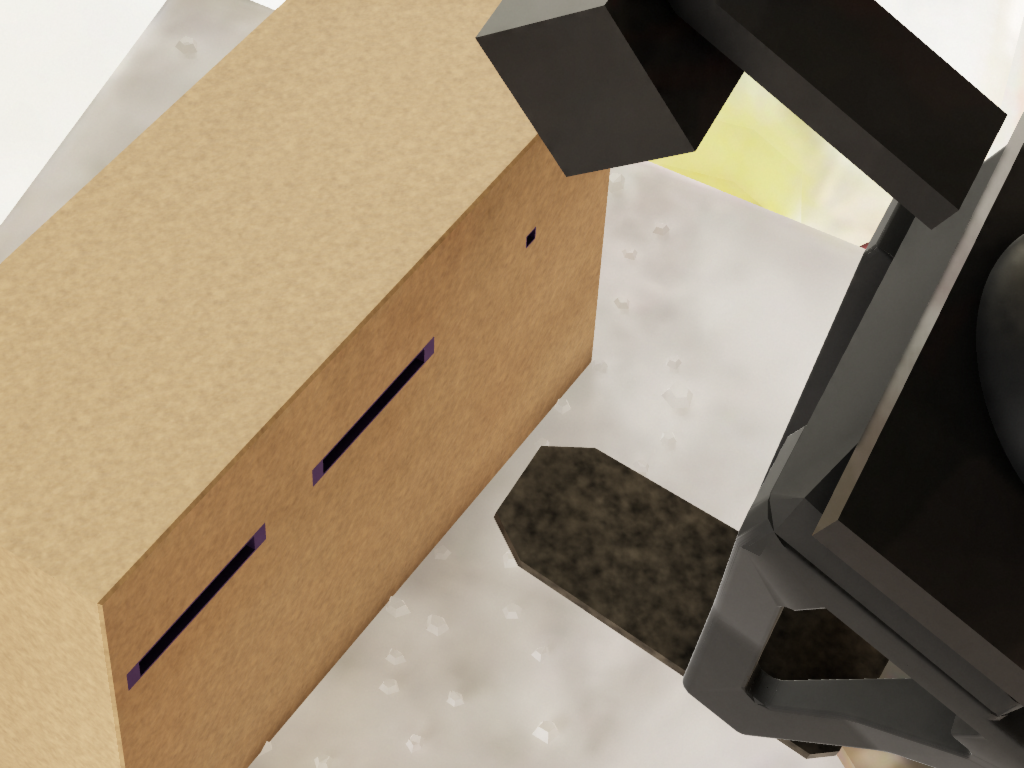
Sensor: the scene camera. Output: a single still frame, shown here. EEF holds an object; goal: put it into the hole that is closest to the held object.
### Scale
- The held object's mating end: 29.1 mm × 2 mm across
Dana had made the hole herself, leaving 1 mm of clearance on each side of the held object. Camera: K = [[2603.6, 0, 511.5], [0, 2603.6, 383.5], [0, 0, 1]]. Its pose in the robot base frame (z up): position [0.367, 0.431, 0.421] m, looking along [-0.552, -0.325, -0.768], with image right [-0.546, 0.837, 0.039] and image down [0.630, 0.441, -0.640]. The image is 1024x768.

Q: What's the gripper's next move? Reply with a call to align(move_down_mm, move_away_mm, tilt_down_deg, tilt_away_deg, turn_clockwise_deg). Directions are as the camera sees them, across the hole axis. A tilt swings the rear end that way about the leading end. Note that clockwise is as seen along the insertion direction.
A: align(0.9, 1.3, -4, -14, 2)
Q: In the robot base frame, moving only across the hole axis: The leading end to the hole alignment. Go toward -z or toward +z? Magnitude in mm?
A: -z, 1.6 mm
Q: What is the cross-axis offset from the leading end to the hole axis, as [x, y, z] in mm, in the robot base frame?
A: [0.0, 0.0, -1.6]
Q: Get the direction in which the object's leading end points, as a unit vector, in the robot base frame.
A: [0.08, -0.97, 0.24]
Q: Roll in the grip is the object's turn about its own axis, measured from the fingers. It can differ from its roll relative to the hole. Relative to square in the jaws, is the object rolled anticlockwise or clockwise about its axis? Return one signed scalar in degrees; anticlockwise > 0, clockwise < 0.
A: +3
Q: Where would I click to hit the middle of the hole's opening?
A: [374, 410]
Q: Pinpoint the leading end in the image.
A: [517, 481]
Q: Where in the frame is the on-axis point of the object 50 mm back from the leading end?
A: [766, 636]
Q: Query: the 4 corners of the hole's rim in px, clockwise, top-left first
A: [424, 348], [424, 362], [323, 473], [323, 459]
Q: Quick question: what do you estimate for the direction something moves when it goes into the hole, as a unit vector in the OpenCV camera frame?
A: [-0.84, -0.44, 0.32]
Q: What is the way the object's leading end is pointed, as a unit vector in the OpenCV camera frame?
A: [-0.85, -0.53, 0.09]
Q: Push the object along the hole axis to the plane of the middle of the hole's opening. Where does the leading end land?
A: [374, 404]
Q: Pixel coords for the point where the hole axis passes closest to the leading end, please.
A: [517, 487]
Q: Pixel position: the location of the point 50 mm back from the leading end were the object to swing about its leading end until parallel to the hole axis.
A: [770, 617]
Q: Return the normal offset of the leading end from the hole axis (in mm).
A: 1.6 mm
